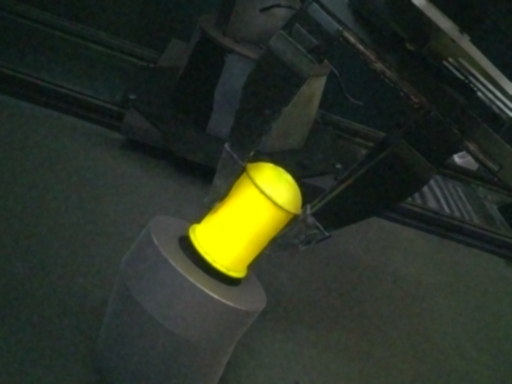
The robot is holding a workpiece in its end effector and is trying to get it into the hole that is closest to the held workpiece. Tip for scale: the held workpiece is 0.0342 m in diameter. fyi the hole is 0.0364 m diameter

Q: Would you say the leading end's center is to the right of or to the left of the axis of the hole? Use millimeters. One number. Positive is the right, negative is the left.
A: 0

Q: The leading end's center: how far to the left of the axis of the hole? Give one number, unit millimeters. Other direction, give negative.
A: 0
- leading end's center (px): (217, 251)
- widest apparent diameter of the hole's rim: 77 px
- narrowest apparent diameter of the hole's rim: 26 px
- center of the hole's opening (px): (210, 260)

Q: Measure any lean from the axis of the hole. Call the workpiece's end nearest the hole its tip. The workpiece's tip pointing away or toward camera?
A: away
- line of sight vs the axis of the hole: 71°
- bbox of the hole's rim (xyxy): [178, 235, 241, 286]
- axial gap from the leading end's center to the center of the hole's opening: 5 mm
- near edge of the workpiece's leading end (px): (208, 263)
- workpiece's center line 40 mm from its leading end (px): (272, 190)
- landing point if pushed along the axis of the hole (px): (210, 260)

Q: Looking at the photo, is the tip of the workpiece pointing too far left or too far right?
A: It's pointing too far left.
